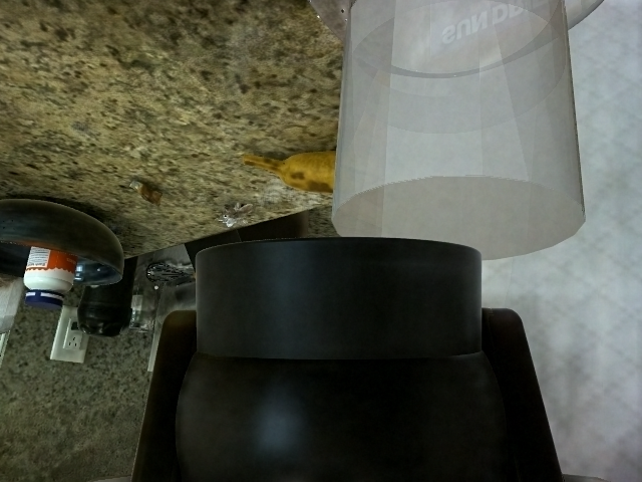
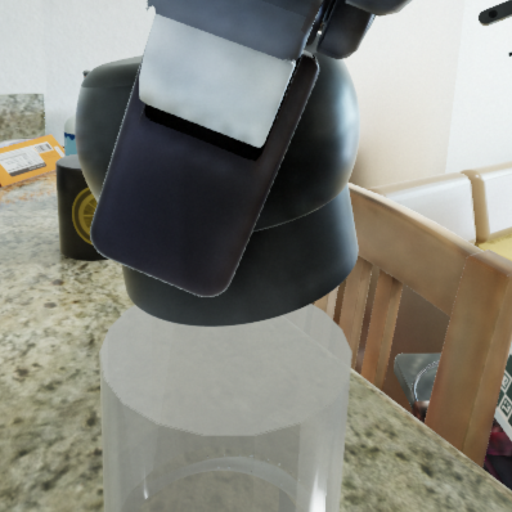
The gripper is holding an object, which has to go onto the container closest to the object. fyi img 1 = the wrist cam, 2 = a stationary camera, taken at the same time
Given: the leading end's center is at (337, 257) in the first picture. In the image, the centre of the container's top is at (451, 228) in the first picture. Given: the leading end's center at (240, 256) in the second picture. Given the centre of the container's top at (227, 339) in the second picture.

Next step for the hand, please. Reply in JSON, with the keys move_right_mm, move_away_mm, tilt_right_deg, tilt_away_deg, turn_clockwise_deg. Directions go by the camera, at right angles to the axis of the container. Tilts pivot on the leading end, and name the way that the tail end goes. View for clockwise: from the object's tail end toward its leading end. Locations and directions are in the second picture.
{"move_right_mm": -2.1, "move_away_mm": -19.4, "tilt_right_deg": 10, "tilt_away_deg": 3, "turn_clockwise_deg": 0}
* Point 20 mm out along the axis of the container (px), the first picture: (451, 344)
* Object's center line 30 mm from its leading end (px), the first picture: (338, 438)
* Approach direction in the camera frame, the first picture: [0.08, -0.95, 0.31]
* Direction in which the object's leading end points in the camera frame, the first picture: [0.00, -0.99, 0.15]
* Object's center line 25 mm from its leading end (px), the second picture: (221, 140)
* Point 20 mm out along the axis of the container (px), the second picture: (230, 228)
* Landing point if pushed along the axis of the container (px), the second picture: (239, 285)
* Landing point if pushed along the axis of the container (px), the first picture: (339, 221)

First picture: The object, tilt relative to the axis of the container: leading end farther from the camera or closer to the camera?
Closer

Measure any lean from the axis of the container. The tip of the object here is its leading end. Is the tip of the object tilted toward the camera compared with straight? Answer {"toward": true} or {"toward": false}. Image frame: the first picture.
{"toward": true}
